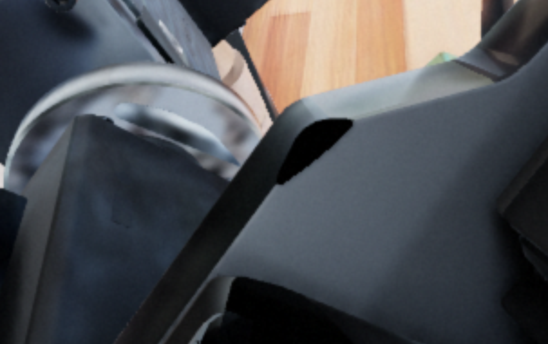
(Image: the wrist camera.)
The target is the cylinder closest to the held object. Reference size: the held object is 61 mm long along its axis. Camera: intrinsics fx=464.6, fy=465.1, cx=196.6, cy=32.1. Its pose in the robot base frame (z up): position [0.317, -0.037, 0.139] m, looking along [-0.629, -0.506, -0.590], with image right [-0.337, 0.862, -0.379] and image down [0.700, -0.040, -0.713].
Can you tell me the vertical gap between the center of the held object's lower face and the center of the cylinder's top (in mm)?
3.4
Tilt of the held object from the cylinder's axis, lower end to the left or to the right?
right
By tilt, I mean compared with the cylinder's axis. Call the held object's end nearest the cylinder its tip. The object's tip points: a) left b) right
b
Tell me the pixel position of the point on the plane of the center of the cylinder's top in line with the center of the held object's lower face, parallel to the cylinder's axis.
[211, 71]
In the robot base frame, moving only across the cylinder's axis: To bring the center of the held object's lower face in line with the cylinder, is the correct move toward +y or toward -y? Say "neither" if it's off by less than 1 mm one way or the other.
neither
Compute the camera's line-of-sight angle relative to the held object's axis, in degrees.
51
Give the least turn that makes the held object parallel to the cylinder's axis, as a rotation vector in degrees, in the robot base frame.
[-6, -4, 0]
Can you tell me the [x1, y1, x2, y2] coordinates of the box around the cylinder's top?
[180, 46, 244, 97]
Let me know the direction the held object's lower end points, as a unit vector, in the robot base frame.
[-0.06, 0.11, -0.99]
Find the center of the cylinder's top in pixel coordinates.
[211, 71]
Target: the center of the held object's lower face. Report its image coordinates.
[208, 66]
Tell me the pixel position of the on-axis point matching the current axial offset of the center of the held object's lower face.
[208, 65]
